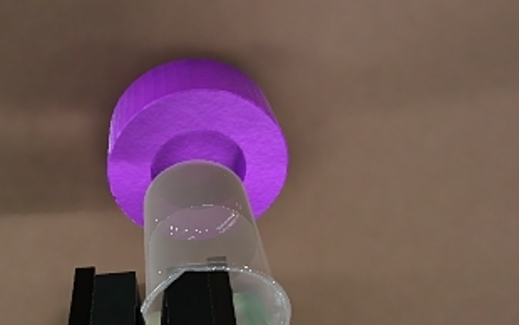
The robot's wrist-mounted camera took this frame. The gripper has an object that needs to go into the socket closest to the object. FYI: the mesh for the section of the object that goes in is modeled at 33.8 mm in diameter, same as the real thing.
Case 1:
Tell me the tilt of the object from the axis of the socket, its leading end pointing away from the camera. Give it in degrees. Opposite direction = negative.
0
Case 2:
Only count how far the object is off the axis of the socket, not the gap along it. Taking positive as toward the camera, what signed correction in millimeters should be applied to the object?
-2.4 mm
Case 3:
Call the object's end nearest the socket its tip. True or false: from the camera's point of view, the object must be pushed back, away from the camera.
True
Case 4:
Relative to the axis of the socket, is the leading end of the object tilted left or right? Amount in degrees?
0°
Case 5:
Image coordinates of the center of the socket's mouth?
[198, 171]
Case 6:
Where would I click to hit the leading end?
[194, 197]
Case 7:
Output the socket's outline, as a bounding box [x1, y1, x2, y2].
[150, 129, 246, 209]
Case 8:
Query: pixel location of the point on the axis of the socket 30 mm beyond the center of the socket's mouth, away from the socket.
[208, 226]
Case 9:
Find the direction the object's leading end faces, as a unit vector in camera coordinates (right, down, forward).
[-0.06, -0.50, 0.86]
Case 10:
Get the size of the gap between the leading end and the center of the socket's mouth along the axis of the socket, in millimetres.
17.7 mm
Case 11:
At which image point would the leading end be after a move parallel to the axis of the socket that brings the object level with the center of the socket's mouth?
[189, 167]
